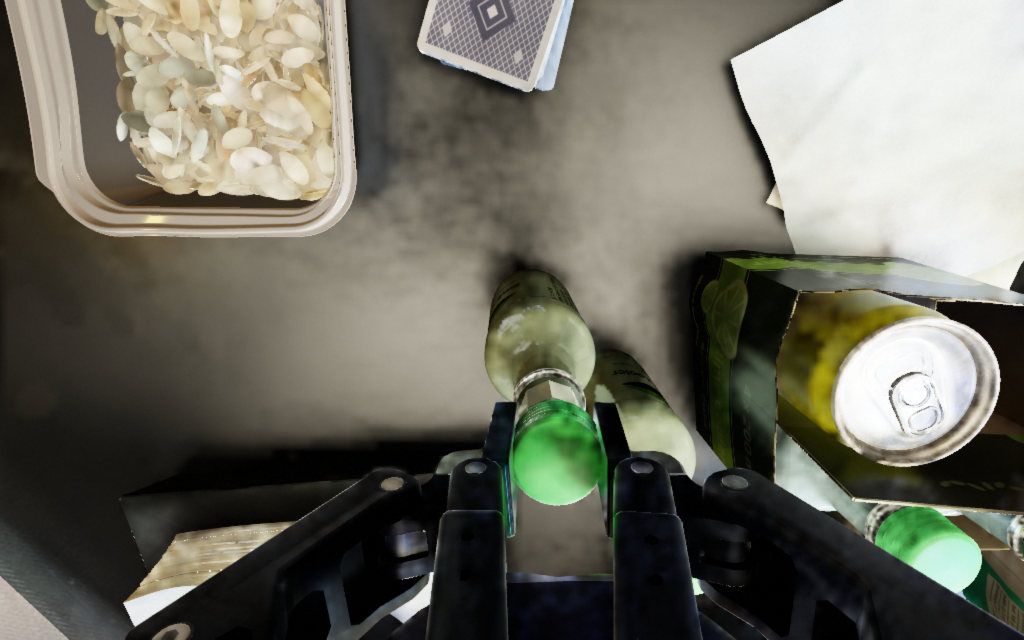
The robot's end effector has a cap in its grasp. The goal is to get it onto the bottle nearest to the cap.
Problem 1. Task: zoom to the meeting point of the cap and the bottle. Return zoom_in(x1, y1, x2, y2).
zoom_in(490, 340, 640, 490)
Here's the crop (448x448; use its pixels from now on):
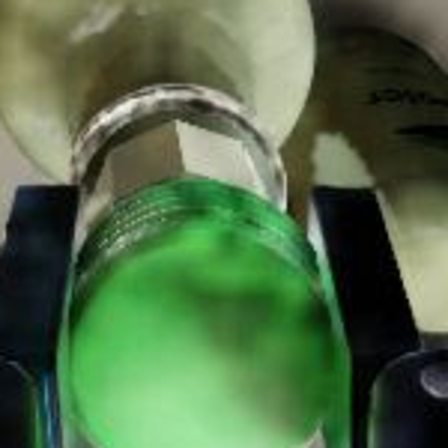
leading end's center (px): (197, 299)
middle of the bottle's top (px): (189, 262)
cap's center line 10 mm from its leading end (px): (197, 337)
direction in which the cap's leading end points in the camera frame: [0.07, -0.14, 0.99]
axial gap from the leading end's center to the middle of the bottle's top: 7 mm
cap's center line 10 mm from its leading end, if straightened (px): (206, 350)
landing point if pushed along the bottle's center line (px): (191, 267)

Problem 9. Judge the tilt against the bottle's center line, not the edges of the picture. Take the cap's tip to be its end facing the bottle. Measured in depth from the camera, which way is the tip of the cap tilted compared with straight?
Away from the camera

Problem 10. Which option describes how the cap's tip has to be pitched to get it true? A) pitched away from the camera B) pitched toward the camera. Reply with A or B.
B

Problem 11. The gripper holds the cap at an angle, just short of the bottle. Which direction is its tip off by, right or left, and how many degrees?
Right, 3 degrees

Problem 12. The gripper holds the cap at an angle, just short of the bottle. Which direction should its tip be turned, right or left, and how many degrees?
Left, 3 degrees
